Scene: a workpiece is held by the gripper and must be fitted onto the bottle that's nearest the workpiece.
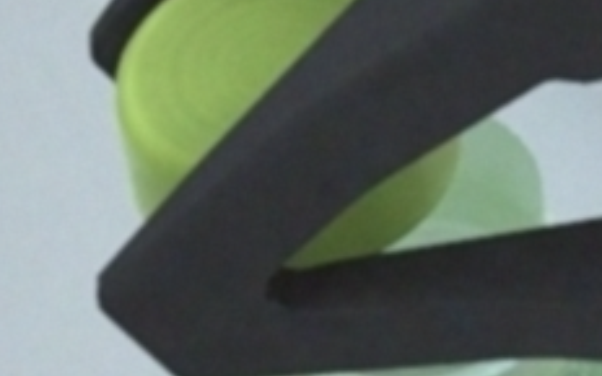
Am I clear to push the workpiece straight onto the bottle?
Not yet. Tilt the workpiece's tail end 3 deg to the right, pivoting on its leading end. Shift the workpiece 9.1 mm to the right. Then guide it straight on.

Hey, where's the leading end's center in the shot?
(295, 155)

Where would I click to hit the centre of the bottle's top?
(402, 199)

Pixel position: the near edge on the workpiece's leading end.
(309, 277)

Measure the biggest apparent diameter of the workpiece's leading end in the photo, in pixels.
336

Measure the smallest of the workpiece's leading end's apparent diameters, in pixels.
240

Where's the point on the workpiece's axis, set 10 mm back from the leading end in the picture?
(278, 78)

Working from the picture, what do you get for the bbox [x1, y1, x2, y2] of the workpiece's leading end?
[129, 34, 461, 279]

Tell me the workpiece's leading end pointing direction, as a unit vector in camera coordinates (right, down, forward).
[0.12, 0.68, 0.73]

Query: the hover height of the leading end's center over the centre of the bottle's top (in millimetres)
7.1

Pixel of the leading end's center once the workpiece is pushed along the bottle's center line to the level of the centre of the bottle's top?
(302, 209)

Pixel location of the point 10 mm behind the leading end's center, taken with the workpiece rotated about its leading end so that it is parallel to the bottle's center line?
(285, 78)

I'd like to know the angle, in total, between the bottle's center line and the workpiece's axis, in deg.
3
